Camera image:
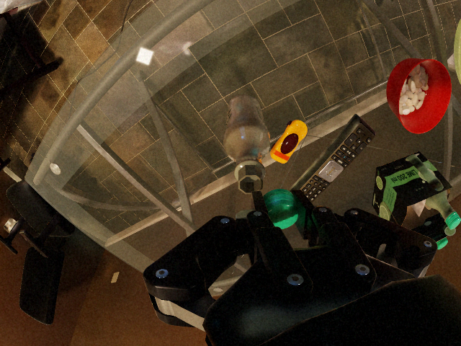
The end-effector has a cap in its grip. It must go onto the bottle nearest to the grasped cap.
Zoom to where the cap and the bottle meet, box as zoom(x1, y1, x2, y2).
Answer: zoom(230, 130, 340, 240)
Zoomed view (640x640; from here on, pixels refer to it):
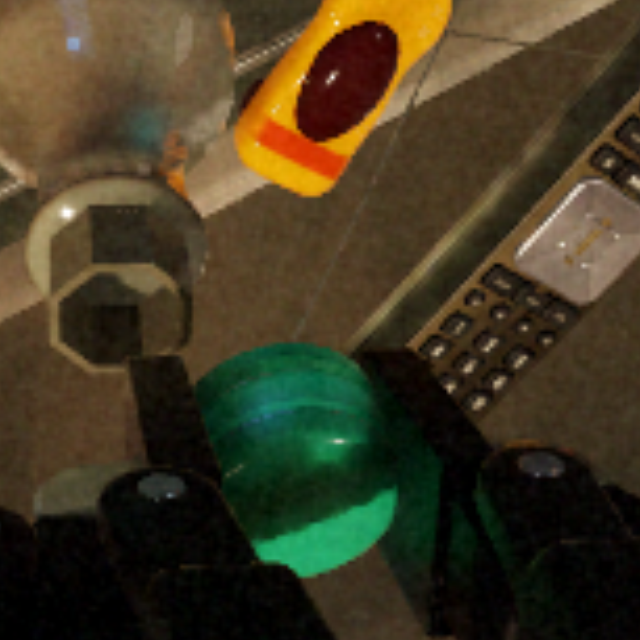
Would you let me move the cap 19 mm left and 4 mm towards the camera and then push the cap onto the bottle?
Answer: Yes. It's already straight, so go ahead.
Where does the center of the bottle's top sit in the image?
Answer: x=120, y=321
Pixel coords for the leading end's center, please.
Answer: x=276, y=417
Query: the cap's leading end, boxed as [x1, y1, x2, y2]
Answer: [175, 339, 375, 488]
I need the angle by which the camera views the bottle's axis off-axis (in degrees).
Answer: 41
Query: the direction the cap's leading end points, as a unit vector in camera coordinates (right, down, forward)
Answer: [0.01, -0.59, 0.81]
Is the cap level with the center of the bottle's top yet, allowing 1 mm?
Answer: no
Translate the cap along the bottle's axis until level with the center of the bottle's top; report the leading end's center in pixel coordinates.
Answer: x=259, y=327
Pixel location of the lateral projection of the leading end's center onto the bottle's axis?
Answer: x=126, y=412
